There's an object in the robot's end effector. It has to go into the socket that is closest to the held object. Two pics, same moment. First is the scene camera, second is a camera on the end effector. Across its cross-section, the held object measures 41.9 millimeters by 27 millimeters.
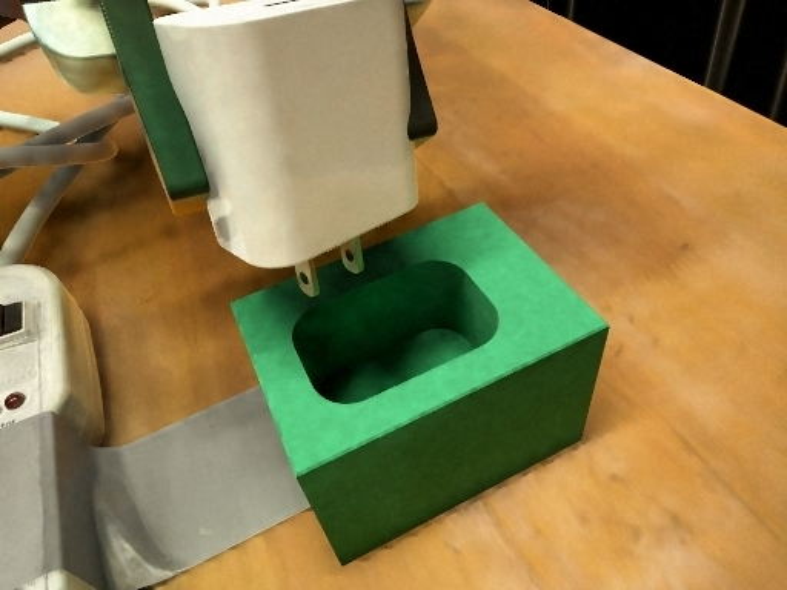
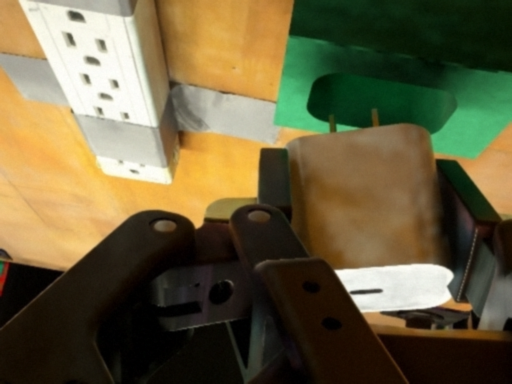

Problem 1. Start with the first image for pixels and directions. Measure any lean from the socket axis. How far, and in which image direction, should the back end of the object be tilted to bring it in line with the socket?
3.3° to the left
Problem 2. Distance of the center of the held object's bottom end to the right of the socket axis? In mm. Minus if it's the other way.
-11.8
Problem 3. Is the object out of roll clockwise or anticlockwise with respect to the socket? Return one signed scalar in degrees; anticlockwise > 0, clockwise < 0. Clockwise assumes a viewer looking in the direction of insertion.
18.3
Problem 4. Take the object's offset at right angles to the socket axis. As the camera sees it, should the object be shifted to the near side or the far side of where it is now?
the near side
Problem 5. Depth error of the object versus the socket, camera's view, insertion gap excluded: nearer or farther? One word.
farther
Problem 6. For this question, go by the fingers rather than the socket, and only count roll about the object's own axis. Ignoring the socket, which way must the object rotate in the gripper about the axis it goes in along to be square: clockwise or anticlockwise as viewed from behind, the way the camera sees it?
clockwise
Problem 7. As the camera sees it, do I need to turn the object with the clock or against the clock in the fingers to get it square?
with
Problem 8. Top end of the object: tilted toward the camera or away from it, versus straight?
Away
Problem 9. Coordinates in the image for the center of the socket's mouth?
(394, 324)
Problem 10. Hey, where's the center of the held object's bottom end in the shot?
(332, 282)
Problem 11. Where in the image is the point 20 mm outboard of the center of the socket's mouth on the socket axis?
(383, 263)
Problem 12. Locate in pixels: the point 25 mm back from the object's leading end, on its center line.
(314, 179)
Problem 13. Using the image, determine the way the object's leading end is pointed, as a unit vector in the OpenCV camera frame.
[0.09, 0.83, 0.54]
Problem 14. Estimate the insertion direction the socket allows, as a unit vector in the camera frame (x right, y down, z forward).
[0.11, 0.68, 0.72]
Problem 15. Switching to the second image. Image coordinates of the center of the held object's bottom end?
(353, 115)
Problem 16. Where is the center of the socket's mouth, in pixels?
(378, 107)
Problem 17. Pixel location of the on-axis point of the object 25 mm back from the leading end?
(358, 183)
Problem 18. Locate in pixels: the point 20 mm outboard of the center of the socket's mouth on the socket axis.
(373, 162)
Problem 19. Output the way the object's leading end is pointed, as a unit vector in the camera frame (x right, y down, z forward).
[0.03, -0.84, 0.55]
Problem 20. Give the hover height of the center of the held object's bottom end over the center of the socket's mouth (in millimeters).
10.6
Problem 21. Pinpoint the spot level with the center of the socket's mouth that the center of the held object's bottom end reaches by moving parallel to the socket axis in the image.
(356, 85)
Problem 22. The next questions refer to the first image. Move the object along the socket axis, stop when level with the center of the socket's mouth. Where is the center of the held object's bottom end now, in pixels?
(340, 312)
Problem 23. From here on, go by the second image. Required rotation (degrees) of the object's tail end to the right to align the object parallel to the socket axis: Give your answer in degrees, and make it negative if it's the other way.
-8.4
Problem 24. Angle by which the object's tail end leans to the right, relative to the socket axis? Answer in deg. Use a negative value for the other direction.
8.4
